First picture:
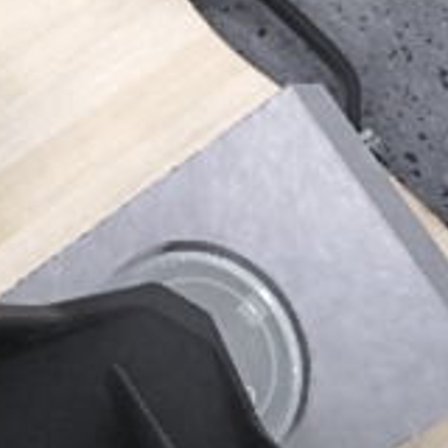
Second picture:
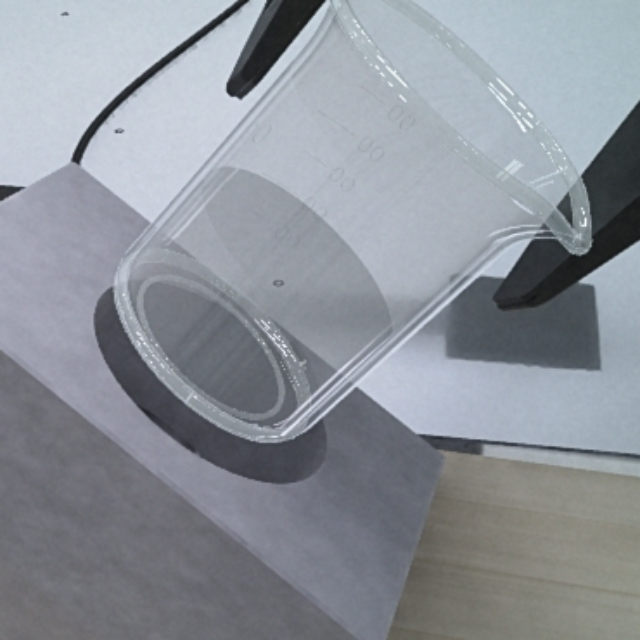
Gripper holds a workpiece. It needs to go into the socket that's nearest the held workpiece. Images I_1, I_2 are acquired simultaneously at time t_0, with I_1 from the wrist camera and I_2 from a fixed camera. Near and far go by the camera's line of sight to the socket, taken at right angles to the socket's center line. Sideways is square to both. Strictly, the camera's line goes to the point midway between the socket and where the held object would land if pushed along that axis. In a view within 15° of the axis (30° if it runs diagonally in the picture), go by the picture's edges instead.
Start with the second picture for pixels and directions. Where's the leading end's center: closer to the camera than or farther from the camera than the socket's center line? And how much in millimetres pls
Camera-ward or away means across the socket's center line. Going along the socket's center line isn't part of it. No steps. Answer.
farther, 0.2 mm
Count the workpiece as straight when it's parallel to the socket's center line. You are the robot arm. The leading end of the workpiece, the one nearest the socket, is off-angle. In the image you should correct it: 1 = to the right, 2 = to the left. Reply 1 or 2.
1
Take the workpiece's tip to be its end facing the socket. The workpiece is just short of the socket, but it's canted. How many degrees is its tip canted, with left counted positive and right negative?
+6°
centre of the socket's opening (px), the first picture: (193, 359)
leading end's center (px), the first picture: (202, 355)
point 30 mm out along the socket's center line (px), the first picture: (138, 404)
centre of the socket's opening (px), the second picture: (213, 375)
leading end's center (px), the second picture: (208, 348)
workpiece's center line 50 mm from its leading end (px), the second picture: (418, 135)
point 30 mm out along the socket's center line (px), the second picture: (317, 246)
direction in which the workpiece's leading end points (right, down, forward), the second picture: [-0.59, 0.62, 0.52]
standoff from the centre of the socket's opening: 3.4 mm
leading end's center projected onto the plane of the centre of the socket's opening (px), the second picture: (197, 362)
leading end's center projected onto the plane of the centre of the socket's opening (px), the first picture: (207, 350)
